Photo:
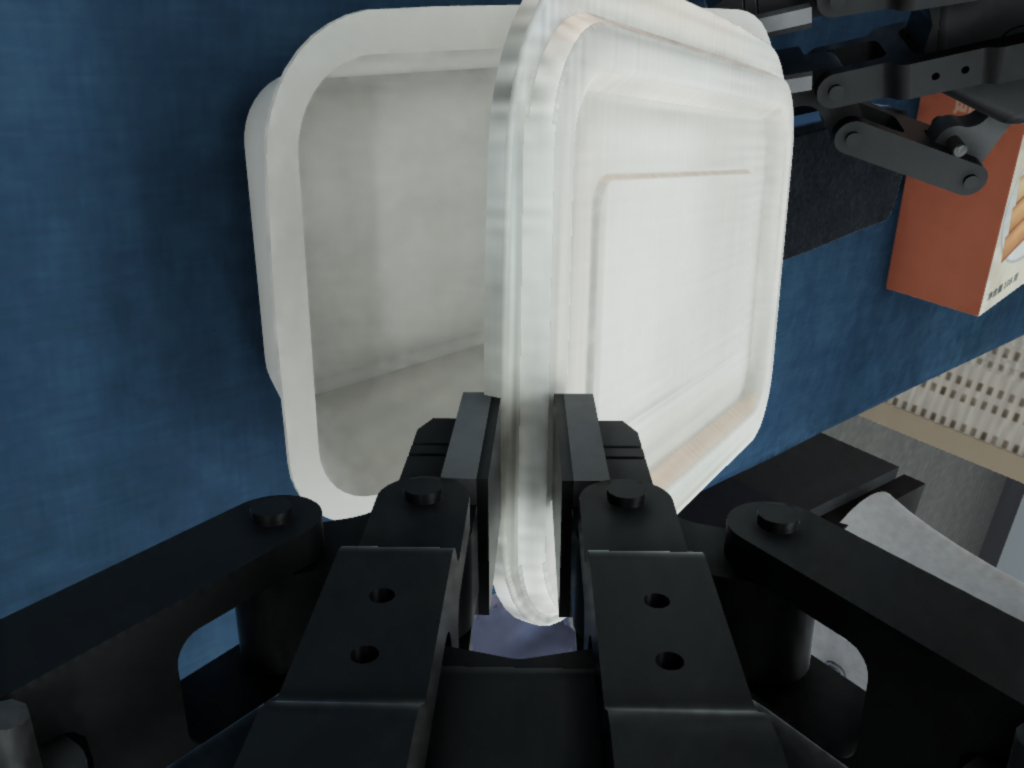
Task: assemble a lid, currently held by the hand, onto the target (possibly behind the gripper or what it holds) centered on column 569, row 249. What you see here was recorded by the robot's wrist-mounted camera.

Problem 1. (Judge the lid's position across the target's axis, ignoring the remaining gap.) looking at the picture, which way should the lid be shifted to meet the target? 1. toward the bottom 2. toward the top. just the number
1

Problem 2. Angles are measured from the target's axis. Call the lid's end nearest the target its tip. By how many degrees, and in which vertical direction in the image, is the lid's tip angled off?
13.9° down

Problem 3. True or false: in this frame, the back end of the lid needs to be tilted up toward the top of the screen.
False

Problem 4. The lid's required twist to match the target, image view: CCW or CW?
CCW

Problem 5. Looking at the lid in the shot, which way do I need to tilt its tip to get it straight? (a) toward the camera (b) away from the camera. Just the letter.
b

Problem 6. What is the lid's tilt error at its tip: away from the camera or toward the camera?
The tip is off by 14.2° toward the camera.
